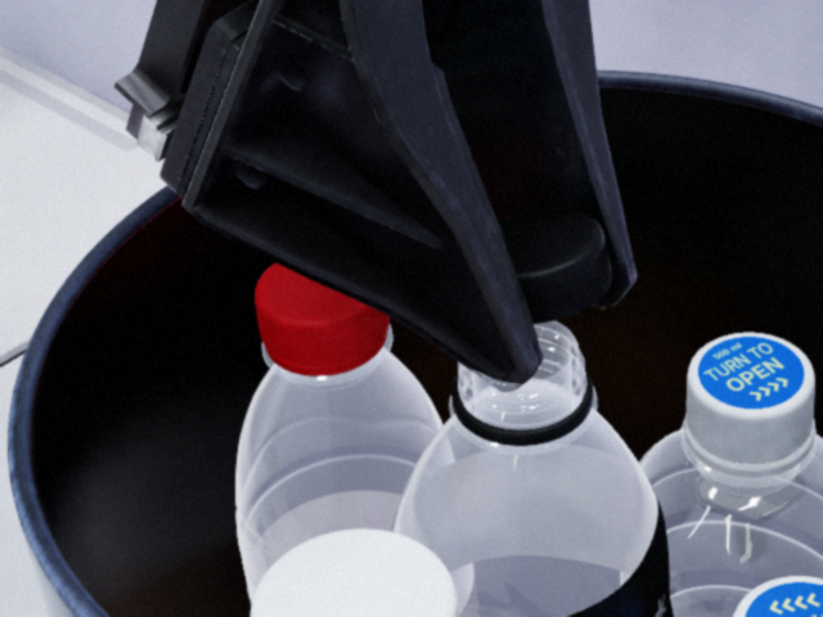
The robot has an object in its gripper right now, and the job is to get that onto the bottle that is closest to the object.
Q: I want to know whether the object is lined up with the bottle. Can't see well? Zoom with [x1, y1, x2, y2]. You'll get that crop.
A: [380, 210, 660, 490]
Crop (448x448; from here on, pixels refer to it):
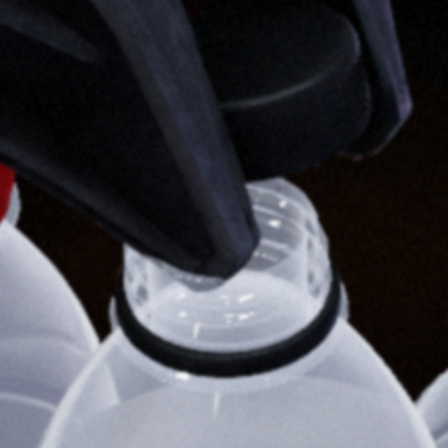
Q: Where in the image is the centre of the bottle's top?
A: (224, 223)
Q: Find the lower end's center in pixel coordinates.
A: (259, 123)
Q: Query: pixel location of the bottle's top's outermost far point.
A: (222, 165)
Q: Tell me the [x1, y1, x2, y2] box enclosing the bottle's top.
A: [133, 166, 316, 283]
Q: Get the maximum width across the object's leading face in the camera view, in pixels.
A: 226 px
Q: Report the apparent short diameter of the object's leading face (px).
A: 111 px
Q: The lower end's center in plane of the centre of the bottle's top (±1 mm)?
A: no
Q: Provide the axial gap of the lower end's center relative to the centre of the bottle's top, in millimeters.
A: 8.8 mm
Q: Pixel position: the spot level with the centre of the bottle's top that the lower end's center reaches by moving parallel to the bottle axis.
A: (261, 175)
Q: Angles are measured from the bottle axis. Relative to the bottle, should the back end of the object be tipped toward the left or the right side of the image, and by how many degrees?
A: Toward the right side, 8.1 degrees
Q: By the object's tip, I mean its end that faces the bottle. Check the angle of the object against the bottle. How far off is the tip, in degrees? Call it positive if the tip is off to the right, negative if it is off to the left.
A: +8.1°
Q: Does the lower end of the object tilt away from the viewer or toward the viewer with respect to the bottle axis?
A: toward
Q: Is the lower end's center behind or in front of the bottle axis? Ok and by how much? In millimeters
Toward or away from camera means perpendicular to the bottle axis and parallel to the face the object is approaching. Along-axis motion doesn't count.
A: behind, 10.1 mm
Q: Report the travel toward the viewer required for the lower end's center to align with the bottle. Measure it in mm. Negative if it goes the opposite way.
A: 10.1
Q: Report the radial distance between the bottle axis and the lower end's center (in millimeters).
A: 11.3 mm
